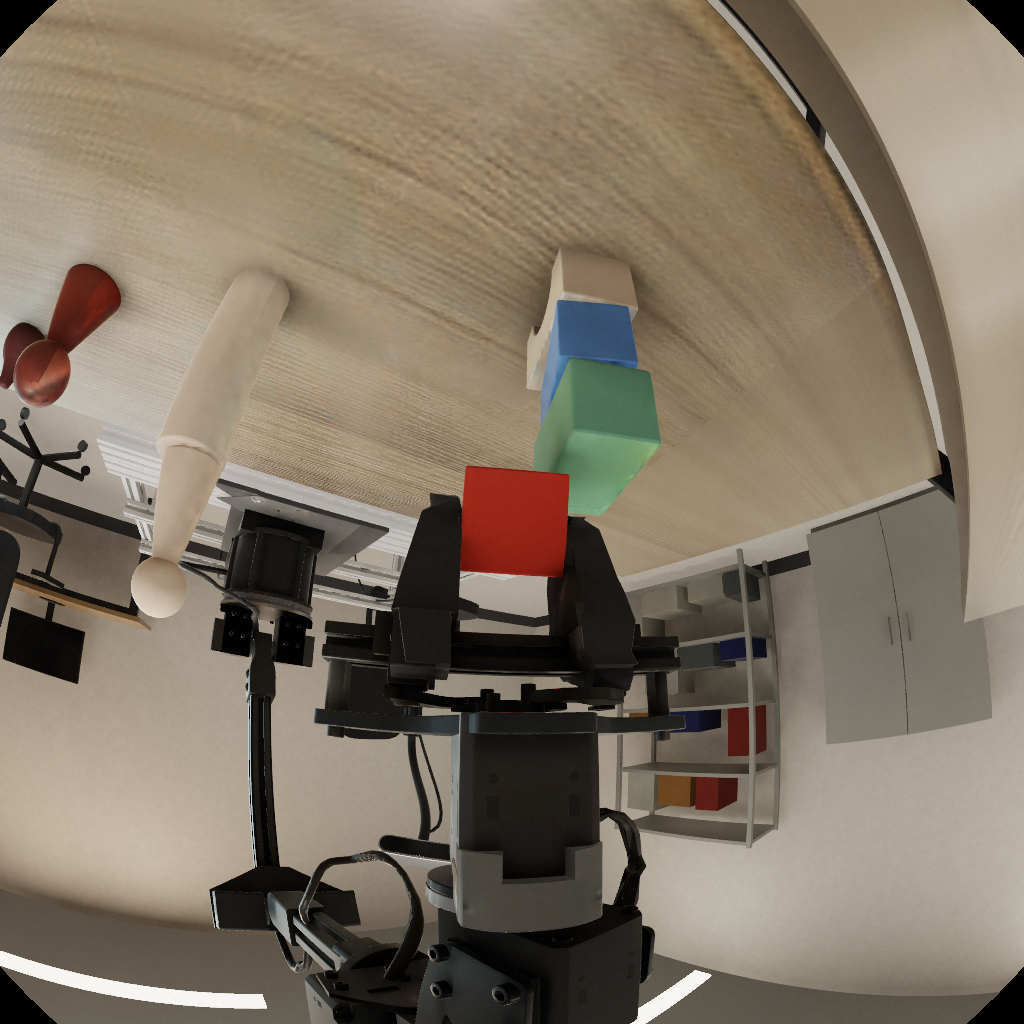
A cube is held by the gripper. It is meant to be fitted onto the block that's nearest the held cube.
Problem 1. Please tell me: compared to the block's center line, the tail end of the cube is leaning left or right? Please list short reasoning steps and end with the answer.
Leading end at x=512, y=478
20 mm back along its center line: x=508, y=542
If it were straight, that would be at x=510, y=539
The difference has a component of 3.5 px left
At about 3.3 px/mm, that's 3.5 / 3.3 = 1.1 mm
Its tail end leans asin(1.1 / 20) = 3° that way, so its leading end points right
Final answer: left
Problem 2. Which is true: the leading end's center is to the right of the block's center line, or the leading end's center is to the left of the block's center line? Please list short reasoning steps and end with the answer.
Leading end at x=512, y=478, block at x=590, y=481
Gap along the axis ≈ 6.2 mm
Pushed straight on, it lands at x=513, y=461
Its miss has a component of 77.0 px left
Scale that way ≈ 3.02 px/mm
Offset = 77.0 / 3.02 = 25.5 mm
Final answer: left
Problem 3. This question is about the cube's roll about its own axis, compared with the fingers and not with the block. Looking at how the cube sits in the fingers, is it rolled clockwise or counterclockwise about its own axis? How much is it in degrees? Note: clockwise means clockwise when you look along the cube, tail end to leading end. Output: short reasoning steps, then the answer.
Across its leading end, its midline runs from x=465, y=474 to x=558, y=482
Square in the fingers, that would run from x=465, y=474 to x=558, y=483
So it's rolled about 2° counterclockwise
Final answer: counterclockwise, 2 deg
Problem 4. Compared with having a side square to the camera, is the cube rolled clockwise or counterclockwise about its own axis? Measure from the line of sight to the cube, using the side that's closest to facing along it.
clockwise
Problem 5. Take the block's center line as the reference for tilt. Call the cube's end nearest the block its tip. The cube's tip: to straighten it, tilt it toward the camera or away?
Away, by 16°.
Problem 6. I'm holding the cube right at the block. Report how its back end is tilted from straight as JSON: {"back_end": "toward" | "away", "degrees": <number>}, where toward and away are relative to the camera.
{"back_end": "away", "degrees": 16}
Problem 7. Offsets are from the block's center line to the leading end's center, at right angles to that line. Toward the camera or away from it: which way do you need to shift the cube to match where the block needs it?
Away
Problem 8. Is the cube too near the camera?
Yes
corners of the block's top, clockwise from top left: x=573, y=431, x=665, y=445, x=601, y=517, x=531, y=510
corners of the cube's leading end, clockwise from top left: x=465, y=464, x=569, y=473, x=549, y=490, x=463, y=483
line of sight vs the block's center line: 63 deg
